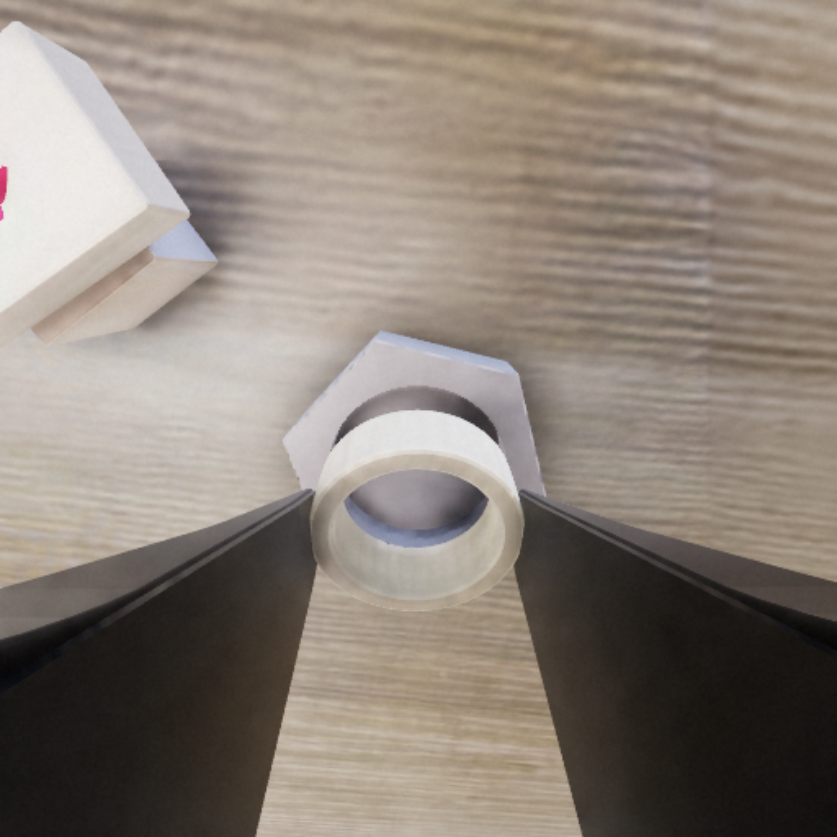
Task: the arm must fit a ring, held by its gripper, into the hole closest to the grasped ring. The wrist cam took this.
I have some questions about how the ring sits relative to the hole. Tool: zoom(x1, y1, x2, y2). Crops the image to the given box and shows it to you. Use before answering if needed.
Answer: zoom(230, 270, 610, 650)
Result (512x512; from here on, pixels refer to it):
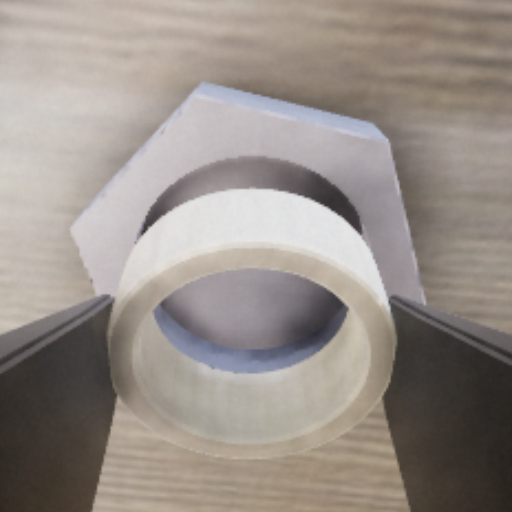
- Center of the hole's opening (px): (252, 271)
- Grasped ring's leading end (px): (250, 300)
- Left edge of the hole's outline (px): (132, 271)
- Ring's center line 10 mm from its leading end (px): (251, 341)
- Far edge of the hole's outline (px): (252, 374)
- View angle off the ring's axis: 38°
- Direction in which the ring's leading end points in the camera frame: [-0.01, -0.49, 0.87]
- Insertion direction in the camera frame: [0.00, -0.31, 0.95]
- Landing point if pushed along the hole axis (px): (250, 260)
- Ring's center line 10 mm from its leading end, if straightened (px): (250, 331)
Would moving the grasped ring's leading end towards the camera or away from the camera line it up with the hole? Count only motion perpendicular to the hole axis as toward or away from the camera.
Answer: Away
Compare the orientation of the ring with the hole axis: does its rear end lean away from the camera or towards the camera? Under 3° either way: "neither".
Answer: Away
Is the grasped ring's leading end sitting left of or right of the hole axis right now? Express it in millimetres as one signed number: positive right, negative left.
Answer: -0.3
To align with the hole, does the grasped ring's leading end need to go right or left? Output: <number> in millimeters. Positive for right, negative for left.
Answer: 0.3
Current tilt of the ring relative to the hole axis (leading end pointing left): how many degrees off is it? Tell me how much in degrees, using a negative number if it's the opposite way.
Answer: 1
